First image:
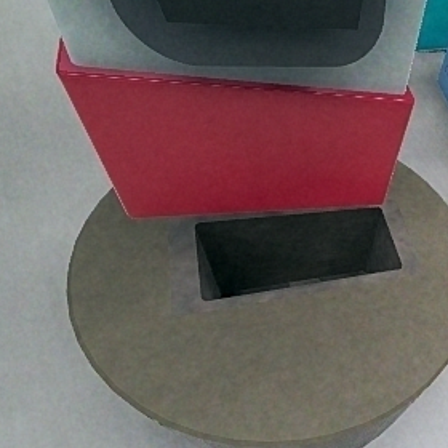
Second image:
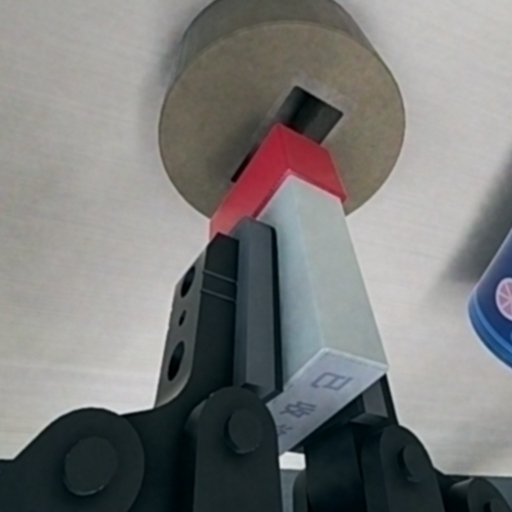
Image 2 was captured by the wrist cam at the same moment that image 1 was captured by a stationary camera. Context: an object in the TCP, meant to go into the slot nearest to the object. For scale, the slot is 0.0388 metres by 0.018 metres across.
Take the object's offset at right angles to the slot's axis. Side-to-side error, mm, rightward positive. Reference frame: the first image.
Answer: -6.0 mm

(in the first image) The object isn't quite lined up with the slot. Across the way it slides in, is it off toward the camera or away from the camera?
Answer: away

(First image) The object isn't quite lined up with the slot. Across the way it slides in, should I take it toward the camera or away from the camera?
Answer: toward

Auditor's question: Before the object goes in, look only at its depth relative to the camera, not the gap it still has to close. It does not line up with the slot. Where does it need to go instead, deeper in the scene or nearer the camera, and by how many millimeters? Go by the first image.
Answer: Nearer the camera, 3.9 mm

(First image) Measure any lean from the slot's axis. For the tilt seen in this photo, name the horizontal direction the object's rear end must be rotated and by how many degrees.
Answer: Left, 2°

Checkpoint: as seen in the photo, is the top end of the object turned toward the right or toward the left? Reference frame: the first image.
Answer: right
